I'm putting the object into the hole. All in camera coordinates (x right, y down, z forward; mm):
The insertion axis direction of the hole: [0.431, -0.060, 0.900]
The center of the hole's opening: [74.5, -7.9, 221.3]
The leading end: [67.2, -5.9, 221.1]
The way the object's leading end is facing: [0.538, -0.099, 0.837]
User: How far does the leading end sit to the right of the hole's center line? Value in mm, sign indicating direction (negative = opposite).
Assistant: -6.5

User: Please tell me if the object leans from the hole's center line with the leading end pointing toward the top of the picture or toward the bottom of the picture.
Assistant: up

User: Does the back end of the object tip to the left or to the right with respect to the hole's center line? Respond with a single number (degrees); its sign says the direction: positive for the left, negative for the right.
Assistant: 7

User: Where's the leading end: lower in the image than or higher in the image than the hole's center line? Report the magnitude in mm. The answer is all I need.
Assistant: lower, 2.0 mm
